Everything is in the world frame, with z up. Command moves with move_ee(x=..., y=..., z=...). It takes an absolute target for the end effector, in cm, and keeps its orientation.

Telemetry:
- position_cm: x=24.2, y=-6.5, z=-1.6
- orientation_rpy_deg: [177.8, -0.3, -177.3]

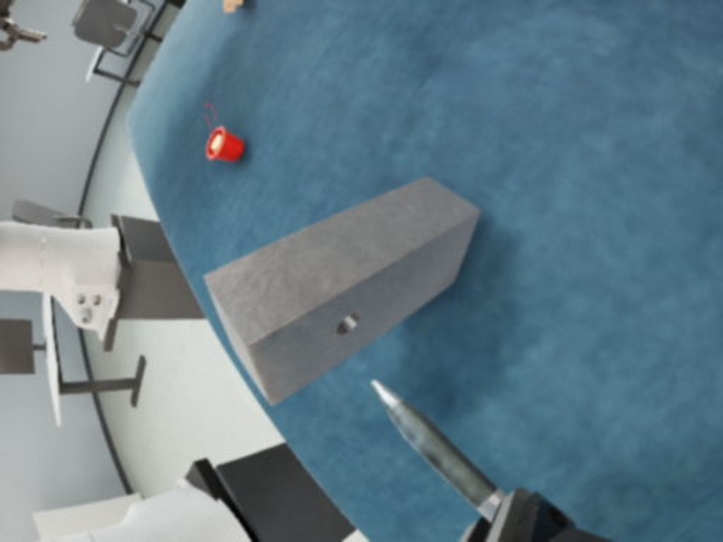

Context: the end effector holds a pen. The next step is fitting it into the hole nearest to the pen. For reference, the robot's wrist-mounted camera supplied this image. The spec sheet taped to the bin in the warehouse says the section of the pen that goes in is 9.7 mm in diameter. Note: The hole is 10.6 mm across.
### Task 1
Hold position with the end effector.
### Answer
move_ee(x=24.2, y=-6.5, z=-1.6)
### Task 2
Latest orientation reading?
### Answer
[177.8, -0.3, -177.3]
